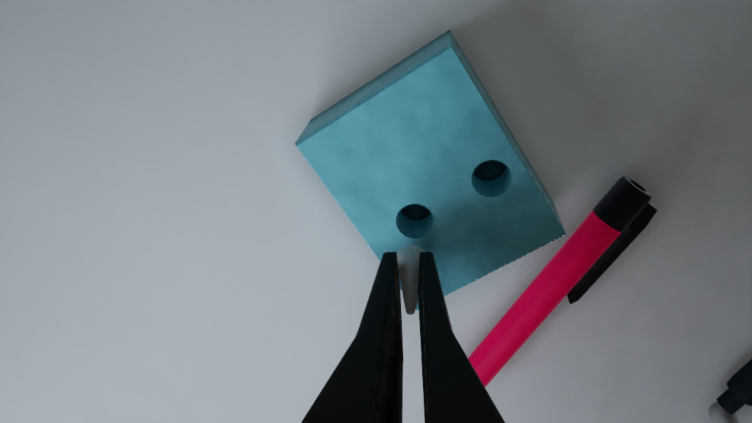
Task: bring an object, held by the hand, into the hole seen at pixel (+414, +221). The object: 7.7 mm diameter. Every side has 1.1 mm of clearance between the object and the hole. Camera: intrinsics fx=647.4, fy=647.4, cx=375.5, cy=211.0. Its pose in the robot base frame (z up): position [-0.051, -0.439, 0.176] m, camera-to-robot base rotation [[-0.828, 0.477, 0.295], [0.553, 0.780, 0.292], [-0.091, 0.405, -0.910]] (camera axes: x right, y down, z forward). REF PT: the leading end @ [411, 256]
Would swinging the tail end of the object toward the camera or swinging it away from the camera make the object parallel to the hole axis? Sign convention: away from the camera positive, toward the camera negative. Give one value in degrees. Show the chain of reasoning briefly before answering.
If it were straight, the object would be seen about 28° from end-on
It's seen about 43° from end-on
Its tail end leans 43 - 28 = 15° away from the camera, so its leading end points toward the camera
Answer: -15
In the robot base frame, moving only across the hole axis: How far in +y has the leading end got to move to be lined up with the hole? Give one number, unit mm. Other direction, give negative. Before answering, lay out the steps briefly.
Move right ≈ 0.0 mm, along [-0.80, 0.60, 0.00]
Move away from the camera ≈ -8.0 mm, along [0.60, 0.80, 0.00]
y: 0.0 × 0.6 + -8.0 × 0.8 = -6.4 mm
Answer: -6.4
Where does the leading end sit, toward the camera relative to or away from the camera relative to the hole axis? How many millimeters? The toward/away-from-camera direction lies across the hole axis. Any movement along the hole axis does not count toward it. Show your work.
Leading end at [411, 256], hole at [414, 221]
Gap along the axis ≈ 4.2 mm
Pushed straight in, it lands at [412, 248]
Its miss has a component of 27.4 px away from the camera
Scale that way ≈ 3.43 px/mm
Offset = 27.4 / 3.43 = 8.0 mm
Answer: away, 8.0 mm
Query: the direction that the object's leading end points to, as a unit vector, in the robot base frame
[-0.13, -0.23, -0.96]
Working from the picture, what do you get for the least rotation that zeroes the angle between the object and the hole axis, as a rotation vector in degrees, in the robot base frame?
[14, -7, 0]
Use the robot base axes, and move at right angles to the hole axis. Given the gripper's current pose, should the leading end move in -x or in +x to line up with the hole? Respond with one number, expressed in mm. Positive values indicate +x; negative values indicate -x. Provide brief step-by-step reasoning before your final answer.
Move right ≈ 0.0 mm, along [-0.80, 0.60, 0.00]
Move away from the camera ≈ -8.0 mm, along [0.60, 0.80, 0.00]
x: 0.0 × -0.8 + -8.0 × 0.6 = -4.8 mm
Answer: -4.8
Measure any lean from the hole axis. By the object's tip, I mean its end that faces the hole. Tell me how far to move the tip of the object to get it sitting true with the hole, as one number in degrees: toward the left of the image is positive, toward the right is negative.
-2°
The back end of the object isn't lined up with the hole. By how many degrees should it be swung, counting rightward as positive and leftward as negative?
-2°
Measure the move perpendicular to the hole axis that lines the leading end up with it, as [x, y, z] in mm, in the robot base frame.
[-4.8, -6.4, 0.0]
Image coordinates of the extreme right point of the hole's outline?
[434, 223]
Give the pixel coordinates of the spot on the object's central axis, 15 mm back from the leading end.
[410, 299]
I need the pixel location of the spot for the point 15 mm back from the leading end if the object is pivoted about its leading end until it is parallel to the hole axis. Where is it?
[409, 285]
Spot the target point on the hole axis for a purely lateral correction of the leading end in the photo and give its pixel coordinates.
[414, 228]
